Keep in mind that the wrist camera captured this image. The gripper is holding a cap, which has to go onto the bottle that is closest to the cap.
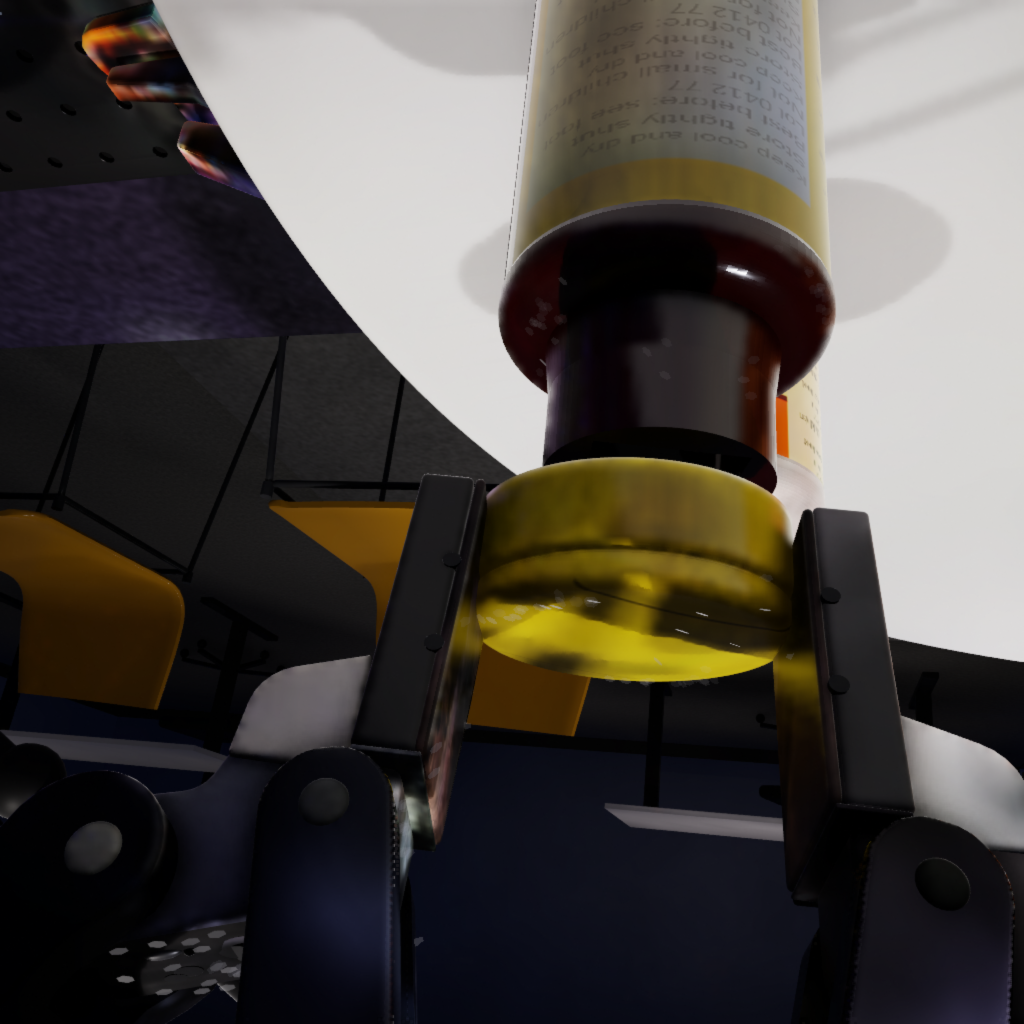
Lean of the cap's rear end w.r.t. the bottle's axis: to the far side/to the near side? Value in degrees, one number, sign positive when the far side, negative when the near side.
-1

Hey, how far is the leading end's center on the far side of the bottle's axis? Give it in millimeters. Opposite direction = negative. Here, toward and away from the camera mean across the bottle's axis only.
-8.3

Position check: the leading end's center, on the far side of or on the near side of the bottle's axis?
Near side

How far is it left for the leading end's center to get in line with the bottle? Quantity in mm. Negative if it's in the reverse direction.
-3.1

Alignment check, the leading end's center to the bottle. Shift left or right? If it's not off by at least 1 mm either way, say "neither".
Right

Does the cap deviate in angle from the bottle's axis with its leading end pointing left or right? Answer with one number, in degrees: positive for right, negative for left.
0

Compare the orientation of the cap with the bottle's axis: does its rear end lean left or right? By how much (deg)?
0°
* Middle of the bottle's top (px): (657, 482)
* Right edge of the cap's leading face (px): (790, 535)
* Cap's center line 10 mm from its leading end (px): (628, 602)
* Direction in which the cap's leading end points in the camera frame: [0.09, -0.91, 0.41]
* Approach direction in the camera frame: [0.09, -0.92, 0.39]
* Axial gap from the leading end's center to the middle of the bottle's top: 10.8 mm
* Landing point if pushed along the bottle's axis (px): (635, 455)
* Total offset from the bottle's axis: 8.9 mm
